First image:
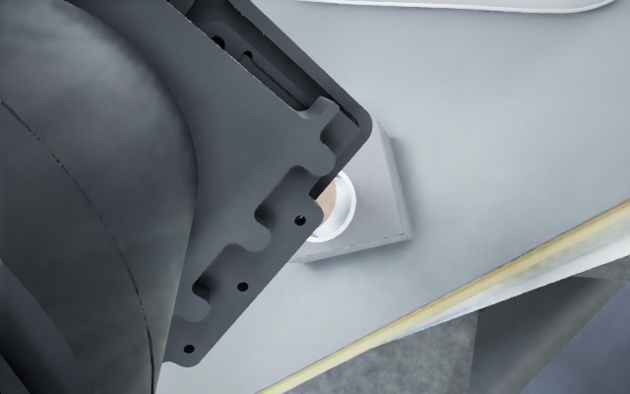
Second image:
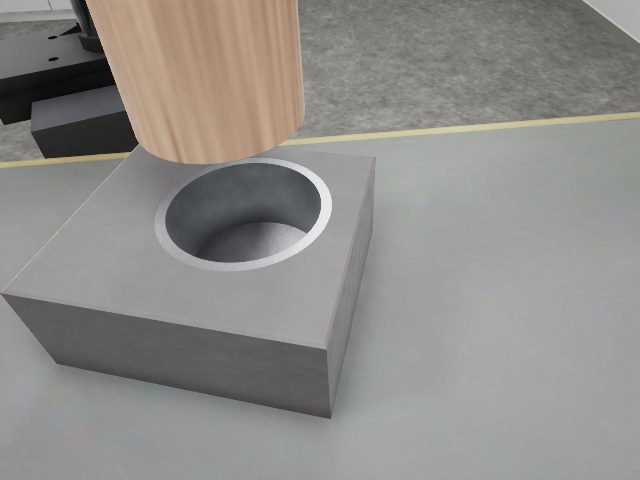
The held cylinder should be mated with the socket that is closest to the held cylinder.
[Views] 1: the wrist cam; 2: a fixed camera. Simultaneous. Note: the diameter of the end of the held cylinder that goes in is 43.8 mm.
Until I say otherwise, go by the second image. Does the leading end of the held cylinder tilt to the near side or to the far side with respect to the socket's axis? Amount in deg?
Far side, 1.1°
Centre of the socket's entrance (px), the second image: (243, 206)
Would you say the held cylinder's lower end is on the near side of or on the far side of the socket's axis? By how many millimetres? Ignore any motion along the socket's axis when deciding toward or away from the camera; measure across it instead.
Far side, 2.3 mm
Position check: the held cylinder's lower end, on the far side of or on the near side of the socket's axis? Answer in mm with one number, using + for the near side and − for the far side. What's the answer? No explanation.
-2.3
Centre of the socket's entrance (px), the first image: (318, 202)
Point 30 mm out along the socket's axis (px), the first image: (298, 194)
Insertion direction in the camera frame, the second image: [0.05, 0.72, 0.69]
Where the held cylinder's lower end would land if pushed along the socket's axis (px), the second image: (239, 202)
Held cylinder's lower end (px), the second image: (221, 116)
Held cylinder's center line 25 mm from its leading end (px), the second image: (199, 15)
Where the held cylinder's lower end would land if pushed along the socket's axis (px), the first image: (321, 204)
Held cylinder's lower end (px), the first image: (302, 196)
